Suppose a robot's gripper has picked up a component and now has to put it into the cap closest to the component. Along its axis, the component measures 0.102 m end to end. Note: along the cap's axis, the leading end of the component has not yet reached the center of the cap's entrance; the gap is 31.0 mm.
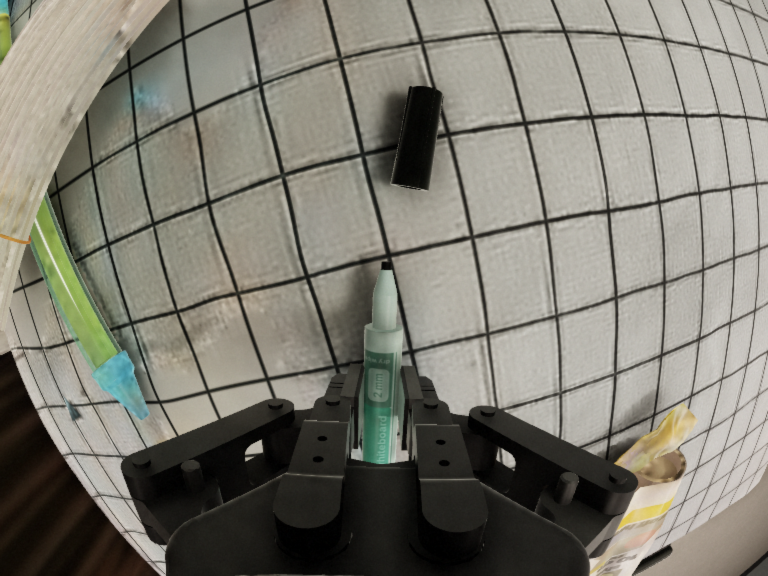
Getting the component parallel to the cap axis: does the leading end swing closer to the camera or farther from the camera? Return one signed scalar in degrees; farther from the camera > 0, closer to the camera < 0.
-4.0
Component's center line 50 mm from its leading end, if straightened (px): [367, 371]
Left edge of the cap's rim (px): [397, 185]
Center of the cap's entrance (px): [409, 187]
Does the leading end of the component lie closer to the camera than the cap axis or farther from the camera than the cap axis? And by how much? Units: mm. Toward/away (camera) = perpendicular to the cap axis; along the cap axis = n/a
Hard to tell from this view: probably between 19 mm closer and 8 mm farther. A closer look or another angle would help.
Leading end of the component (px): [386, 261]
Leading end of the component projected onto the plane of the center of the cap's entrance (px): [399, 185]
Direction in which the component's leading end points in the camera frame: [0.04, -0.99, -0.16]
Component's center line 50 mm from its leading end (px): [382, 376]
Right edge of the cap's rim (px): [422, 190]
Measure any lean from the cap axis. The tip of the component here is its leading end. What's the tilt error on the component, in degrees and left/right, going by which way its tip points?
7.9° left
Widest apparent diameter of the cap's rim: 25 px
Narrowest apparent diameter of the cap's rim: 2 px
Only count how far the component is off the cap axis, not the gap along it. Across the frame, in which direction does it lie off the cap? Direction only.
left
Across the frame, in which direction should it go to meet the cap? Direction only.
right
